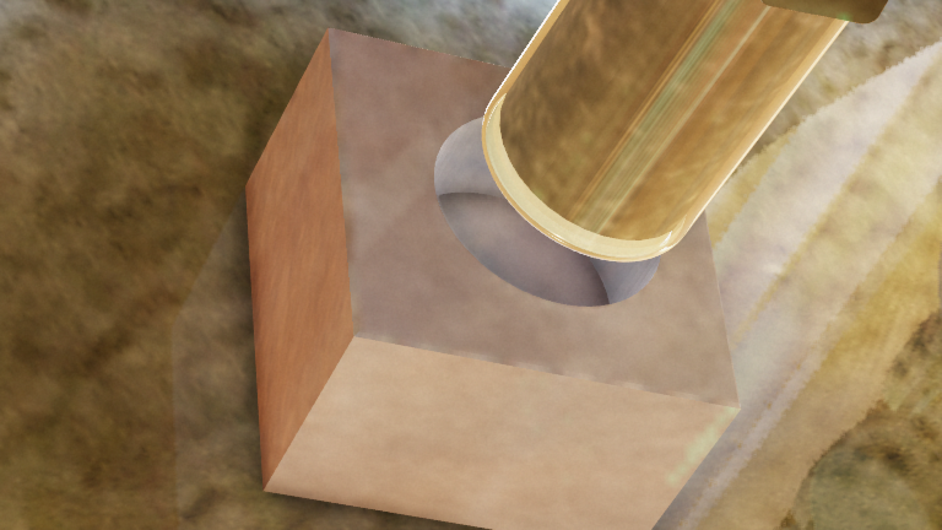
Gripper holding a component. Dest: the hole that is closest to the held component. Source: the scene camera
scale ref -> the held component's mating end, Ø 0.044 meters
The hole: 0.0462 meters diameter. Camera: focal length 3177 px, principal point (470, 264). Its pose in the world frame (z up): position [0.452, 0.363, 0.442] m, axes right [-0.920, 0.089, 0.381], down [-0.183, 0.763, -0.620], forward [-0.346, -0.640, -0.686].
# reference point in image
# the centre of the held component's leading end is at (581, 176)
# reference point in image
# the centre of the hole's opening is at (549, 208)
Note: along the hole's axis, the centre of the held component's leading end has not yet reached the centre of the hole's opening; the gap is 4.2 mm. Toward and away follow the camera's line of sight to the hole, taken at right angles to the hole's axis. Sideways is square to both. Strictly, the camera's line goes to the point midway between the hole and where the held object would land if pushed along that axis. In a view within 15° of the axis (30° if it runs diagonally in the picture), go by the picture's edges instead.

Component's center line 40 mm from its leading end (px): (682, 35)
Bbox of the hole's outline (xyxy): [435, 114, 661, 306]
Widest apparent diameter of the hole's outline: 248 px
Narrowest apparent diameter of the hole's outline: 164 px
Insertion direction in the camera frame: [-0.38, 0.62, 0.69]
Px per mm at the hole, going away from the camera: 3.6
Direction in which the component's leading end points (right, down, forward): [-0.43, 0.61, 0.67]
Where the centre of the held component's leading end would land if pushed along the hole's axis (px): (572, 190)
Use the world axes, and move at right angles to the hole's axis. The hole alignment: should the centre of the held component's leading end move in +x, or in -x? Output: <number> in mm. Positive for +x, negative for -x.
+5.5
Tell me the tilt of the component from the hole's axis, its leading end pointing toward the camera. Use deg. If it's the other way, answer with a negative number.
+1.4
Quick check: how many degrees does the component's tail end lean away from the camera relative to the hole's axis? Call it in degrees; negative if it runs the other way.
+1.4
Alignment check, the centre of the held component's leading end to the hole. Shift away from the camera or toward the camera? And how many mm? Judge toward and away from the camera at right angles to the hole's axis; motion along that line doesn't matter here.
Toward, 7.8 mm
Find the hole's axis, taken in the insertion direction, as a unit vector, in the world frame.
[0.00, 0.00, -1.00]
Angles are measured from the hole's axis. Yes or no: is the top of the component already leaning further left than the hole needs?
no
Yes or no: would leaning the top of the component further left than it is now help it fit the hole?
yes
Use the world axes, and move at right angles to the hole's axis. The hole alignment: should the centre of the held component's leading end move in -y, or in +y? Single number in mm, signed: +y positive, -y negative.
+5.9
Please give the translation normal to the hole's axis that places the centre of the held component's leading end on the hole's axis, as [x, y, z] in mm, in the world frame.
[5.5, 5.9, 0.0]
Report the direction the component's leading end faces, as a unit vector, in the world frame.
[0.05, 0.00, -1.00]
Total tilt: 2.9°
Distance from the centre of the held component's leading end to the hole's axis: 8.0 mm
